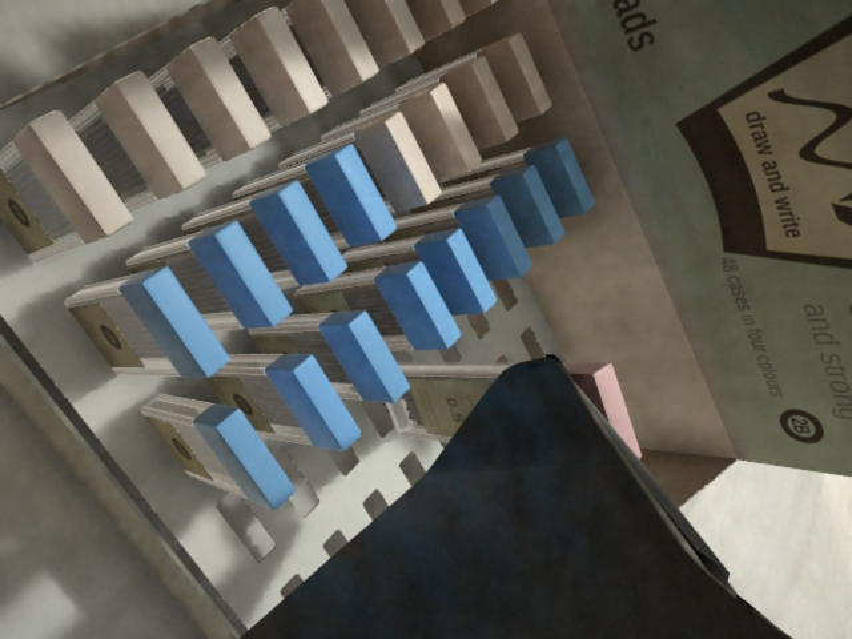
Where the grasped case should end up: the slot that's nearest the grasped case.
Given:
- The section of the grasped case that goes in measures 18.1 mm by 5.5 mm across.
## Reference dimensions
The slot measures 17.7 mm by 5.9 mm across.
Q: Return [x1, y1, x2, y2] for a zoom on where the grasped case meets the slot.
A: [310, 280, 530, 500]
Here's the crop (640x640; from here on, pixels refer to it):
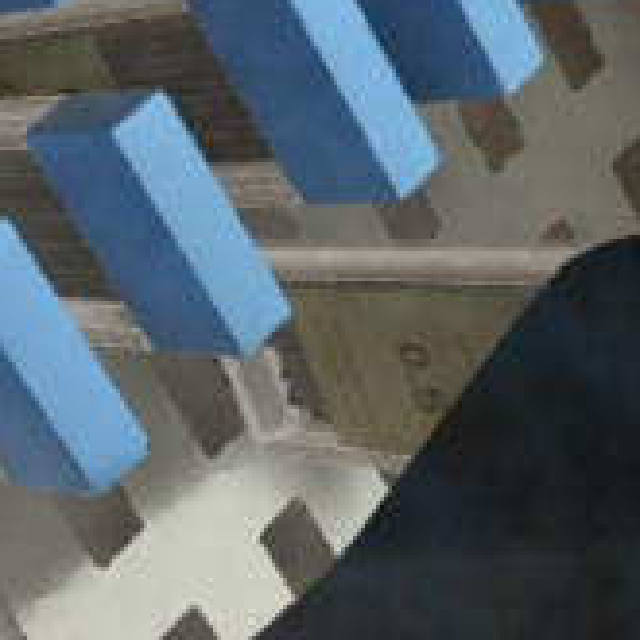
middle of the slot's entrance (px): (183, 361)
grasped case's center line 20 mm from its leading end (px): (375, 356)
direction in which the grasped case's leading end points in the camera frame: [-0.56, 0.05, 0.83]
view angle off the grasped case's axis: 32°
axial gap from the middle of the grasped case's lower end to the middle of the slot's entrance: 3 mm
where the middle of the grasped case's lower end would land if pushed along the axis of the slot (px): (223, 345)

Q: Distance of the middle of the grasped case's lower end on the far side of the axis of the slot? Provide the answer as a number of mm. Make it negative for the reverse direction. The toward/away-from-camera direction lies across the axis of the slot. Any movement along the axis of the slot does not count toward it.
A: 4

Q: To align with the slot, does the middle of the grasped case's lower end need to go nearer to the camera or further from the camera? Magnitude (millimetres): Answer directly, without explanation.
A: 4 mm nearer

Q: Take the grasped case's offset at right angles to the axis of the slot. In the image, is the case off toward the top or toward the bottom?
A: Top

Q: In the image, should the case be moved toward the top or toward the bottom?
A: Bottom

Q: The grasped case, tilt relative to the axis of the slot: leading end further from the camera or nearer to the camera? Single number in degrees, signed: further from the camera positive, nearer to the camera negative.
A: 6

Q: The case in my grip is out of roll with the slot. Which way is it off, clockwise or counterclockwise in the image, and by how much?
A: Clockwise, by 13°.

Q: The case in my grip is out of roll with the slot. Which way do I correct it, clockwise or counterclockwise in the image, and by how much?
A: Counterclockwise, by 13°.
